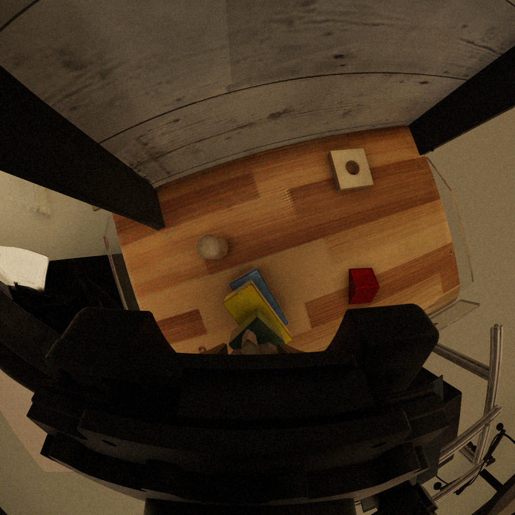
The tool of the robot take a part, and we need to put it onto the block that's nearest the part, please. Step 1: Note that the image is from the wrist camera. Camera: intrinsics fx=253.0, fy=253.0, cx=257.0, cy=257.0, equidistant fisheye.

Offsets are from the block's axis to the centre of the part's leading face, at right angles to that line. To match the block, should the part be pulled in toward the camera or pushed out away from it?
Pulled in
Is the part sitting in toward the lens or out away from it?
out
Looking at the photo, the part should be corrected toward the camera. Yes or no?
Yes
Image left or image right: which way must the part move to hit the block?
Image right
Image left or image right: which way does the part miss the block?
Image left
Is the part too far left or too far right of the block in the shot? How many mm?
Left, 3.8 mm
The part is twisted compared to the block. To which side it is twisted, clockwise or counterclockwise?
Counterclockwise
